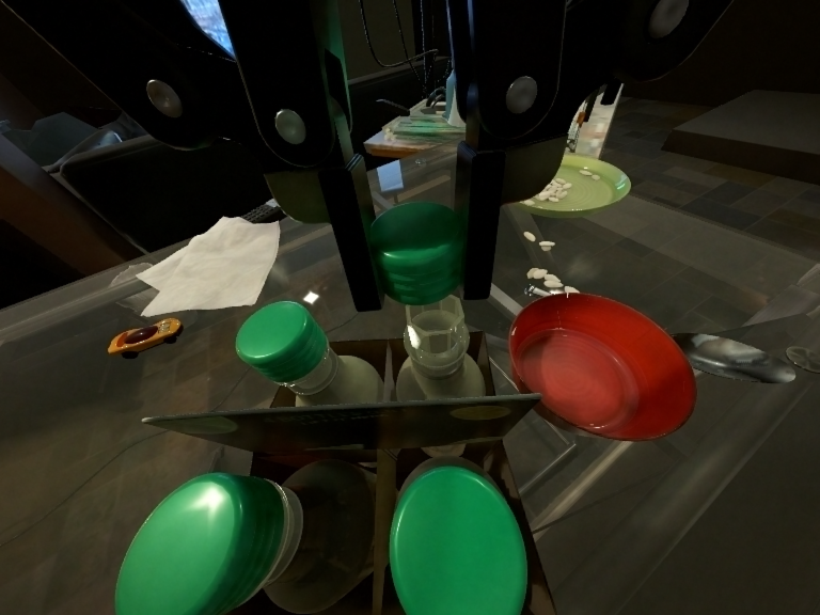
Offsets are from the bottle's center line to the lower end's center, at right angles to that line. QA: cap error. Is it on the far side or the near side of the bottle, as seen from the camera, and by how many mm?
Far side, 5 mm

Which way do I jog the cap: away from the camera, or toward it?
toward

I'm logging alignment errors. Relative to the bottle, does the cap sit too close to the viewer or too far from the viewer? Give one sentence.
It sits too far from the viewer.

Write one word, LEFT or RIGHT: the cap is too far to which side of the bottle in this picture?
LEFT

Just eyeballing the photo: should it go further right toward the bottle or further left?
It should go further right.
